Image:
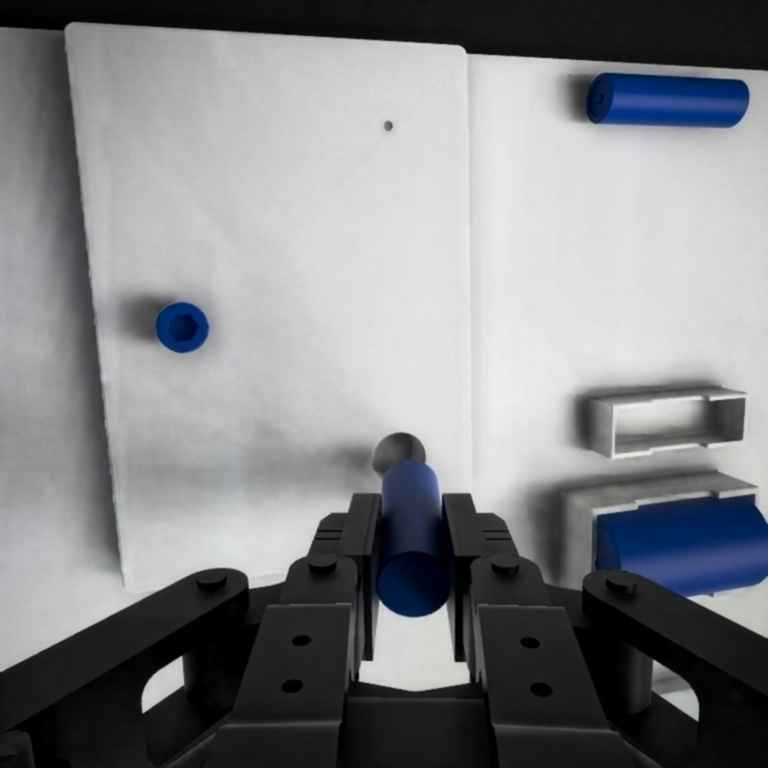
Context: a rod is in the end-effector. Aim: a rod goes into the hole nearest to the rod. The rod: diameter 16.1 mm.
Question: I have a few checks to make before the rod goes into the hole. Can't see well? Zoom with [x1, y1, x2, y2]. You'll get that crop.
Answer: [340, 370, 580, 610]
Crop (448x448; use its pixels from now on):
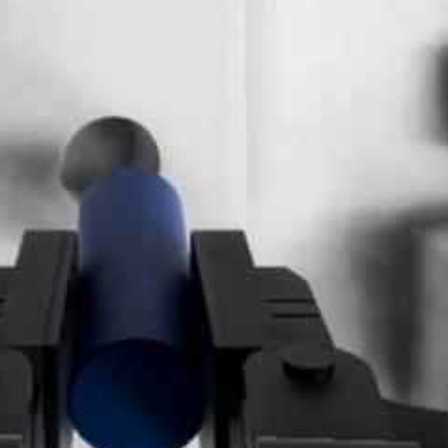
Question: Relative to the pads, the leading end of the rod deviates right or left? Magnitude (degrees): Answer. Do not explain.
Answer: left, 1 degree
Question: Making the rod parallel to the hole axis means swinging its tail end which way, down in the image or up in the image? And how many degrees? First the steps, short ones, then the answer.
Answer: Leading end at (131, 215)
30 mm back along its center line: (134, 316)
If it were straight, that would be at (196, 286)
The difference has a component of 28.1 px down in the image
At about 7.39 px/mm, that's 28.1 / 7.39 = 3.8 mm
Its tail end leans asin(3.8 / 30) = 7° that way, so its leading end points up in the image
Answer: up, 7 degrees
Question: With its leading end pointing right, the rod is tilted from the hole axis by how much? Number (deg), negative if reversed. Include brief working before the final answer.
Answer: Leading end at (131, 215)
30 mm back along its center line: (134, 316)
If it were straight, that would be at (196, 286)
The difference has a component of 58.9 px left
At about 7.44 px/mm, that's 58.9 / 7.44 = 7.9 mm
Its tail end leans asin(7.9 / 30) = 15° that way, so its leading end points right
Answer: 15
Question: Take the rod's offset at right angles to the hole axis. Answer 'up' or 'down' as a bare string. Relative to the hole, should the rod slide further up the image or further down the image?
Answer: up
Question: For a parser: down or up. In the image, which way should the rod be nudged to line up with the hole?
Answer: up
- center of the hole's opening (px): (110, 167)
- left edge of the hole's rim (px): (59, 170)
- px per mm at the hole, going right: 5.9
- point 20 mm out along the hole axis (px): (146, 203)
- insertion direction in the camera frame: [-0.24, -0.15, 0.96]
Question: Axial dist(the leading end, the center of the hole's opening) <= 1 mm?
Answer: no
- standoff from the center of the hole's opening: 12.1 mm
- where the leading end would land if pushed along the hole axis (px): (110, 192)
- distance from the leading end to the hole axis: 4.3 mm
